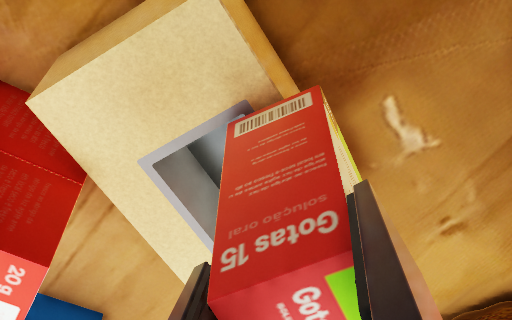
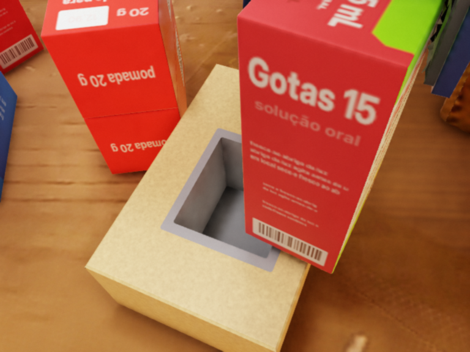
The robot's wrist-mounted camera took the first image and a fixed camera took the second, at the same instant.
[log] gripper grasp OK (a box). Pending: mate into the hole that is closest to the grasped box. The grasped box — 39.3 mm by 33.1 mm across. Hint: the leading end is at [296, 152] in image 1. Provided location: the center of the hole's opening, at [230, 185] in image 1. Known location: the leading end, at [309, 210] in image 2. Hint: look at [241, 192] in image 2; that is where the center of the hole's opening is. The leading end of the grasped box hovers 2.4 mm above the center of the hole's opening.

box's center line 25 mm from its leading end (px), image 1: [300, 190]
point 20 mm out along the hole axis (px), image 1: [230, 218]
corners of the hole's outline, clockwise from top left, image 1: [151, 165], [243, 113], [306, 205], [219, 249]
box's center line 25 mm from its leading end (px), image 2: [317, 170]
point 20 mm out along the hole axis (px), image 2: [240, 162]
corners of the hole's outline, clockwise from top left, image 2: [221, 136], [306, 163], [266, 258], [172, 222]
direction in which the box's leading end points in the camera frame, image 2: [0.04, 0.58, 0.81]
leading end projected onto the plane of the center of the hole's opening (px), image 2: [309, 213]
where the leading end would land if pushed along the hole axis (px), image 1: [295, 148]

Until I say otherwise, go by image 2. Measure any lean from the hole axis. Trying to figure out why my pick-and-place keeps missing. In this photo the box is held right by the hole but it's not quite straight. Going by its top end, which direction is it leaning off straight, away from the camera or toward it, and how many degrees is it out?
Away from the camera, 3°

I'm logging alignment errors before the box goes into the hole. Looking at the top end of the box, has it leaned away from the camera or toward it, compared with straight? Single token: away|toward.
away

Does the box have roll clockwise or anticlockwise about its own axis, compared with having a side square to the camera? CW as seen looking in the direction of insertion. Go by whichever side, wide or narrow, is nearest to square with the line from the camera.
clockwise

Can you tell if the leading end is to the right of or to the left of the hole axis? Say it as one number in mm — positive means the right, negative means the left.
25.9

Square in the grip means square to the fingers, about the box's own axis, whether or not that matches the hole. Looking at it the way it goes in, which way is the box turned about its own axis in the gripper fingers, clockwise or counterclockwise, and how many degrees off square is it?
6° clockwise

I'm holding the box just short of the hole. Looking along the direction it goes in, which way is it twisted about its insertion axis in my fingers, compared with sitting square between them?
Clockwise

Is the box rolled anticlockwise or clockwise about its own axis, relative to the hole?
clockwise

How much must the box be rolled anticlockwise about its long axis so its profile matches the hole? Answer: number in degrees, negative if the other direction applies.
6

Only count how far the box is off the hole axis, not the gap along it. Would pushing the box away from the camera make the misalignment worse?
No

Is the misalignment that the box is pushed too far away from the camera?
No
